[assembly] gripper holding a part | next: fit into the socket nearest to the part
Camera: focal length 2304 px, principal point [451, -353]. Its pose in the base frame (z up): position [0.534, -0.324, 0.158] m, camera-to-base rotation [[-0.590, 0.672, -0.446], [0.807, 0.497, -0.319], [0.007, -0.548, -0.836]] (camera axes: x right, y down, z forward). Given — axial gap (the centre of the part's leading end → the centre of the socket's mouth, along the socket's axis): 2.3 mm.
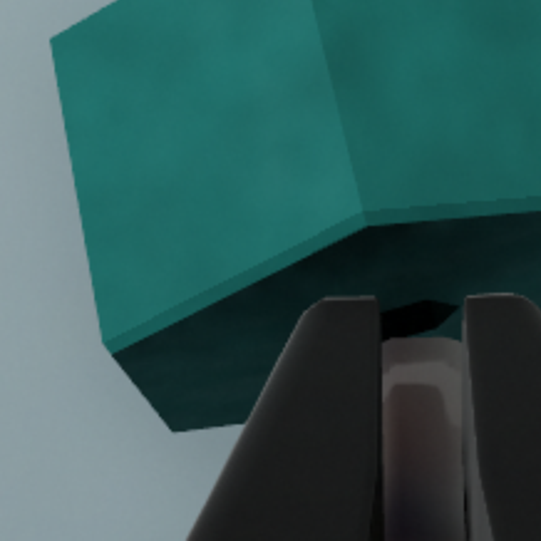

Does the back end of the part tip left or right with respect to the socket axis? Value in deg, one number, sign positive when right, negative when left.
-14

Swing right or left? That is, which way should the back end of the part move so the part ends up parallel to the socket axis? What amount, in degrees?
right, 14°

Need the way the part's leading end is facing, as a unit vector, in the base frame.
[-0.80, -0.60, 0.09]

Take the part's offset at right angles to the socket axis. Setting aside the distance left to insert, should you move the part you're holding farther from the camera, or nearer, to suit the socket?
Farther

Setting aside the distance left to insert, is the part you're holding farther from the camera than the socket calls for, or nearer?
Nearer

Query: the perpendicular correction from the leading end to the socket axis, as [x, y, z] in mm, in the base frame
[0.3, -0.3, -3.2]

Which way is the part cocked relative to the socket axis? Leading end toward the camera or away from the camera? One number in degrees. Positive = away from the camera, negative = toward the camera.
-5

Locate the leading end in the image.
[421, 346]

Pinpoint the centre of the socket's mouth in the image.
[402, 322]

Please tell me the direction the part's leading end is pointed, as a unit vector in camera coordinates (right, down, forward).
[-0.01, -0.88, 0.47]

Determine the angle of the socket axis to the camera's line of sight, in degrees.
73°

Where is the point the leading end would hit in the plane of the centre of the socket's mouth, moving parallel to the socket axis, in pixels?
[410, 300]

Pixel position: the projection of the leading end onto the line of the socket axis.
[413, 368]

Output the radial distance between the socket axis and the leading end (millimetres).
3.3 mm
